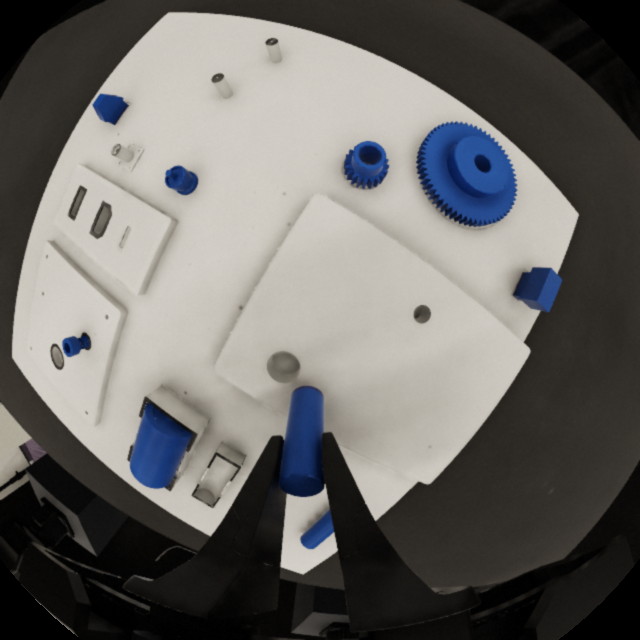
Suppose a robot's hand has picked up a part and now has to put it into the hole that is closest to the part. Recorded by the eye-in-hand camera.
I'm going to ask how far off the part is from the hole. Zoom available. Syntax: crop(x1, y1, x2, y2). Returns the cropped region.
crop(210, 320, 430, 540)
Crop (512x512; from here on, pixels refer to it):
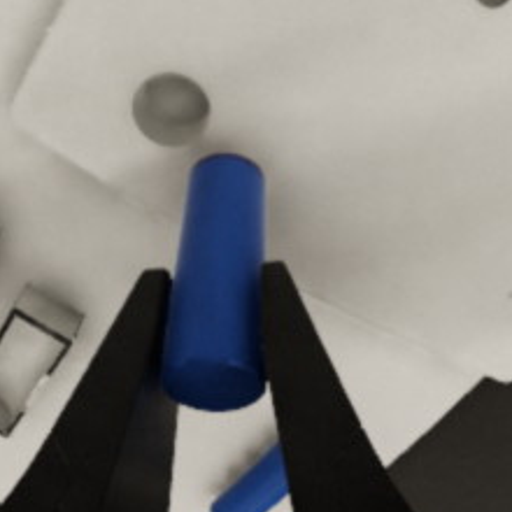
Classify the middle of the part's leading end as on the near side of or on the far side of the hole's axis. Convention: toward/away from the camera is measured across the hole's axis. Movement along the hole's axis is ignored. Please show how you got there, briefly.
Leading end at [226, 181], hole at [170, 110]
Gap along the axis ≈ 6.9 mm
Pushed straight in, it lands at [229, 168]
Its miss has a component of 36.3 px to the far side
Scale that way ≈ 4.25 px/mm
Offset = 36.3 / 4.25 = 8.5 mm
Answer: Far side
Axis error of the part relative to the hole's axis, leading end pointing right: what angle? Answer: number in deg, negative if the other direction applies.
-6
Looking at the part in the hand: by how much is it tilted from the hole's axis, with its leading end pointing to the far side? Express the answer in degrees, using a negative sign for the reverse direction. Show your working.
If it were straight, the part would be seen about 26° from end-on
It's seen about 40° from end-on
Its rear end leans 40 - 26 = 14° to the far side, so its leading end points to the near side
Answer: -14
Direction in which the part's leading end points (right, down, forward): [0.01, -0.40, 0.91]
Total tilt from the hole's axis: 15°
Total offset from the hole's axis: 18.1 mm
